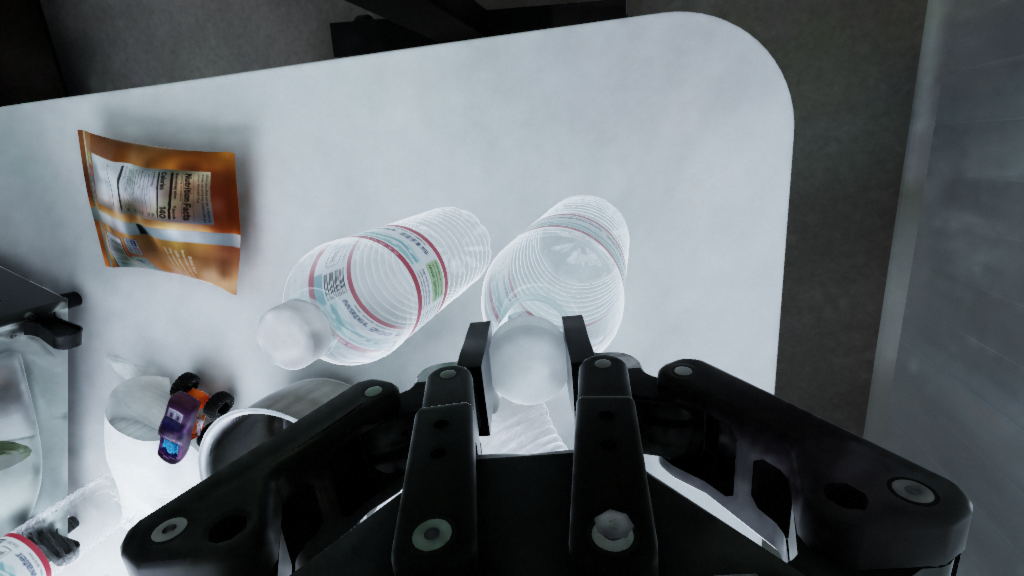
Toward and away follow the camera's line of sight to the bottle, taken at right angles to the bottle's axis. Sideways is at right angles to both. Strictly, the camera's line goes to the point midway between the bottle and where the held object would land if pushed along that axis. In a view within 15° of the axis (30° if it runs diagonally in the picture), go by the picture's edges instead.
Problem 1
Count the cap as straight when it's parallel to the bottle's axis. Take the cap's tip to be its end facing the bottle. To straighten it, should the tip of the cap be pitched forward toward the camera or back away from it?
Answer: The tip should be pitched forward toward the camera.
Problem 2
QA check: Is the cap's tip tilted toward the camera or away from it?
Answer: The tip is tilted 10° away from the camera.
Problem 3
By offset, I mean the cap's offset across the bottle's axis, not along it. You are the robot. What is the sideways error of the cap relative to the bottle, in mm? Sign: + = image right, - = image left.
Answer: +2 mm
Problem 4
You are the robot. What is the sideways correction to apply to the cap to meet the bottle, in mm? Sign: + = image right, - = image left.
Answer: -2 mm
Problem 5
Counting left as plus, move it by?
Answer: 2 mm
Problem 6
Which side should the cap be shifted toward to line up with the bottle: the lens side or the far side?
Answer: the lens side
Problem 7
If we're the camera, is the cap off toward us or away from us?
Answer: away from us
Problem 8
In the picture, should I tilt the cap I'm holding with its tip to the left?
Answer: No
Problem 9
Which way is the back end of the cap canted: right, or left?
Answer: It's canted right.
